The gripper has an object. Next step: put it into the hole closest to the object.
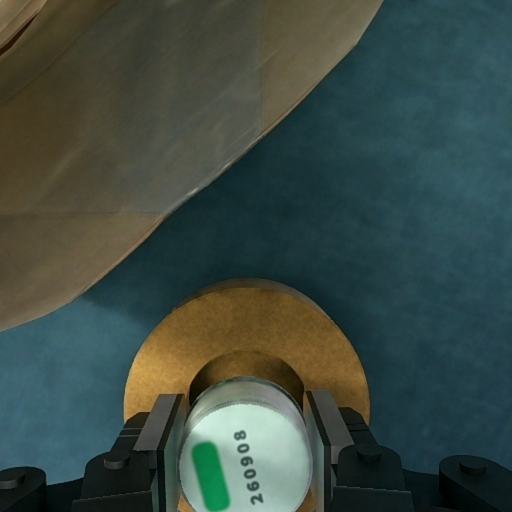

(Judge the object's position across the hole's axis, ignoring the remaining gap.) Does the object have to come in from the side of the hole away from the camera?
Yes
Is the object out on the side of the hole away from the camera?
Yes
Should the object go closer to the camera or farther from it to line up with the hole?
Closer
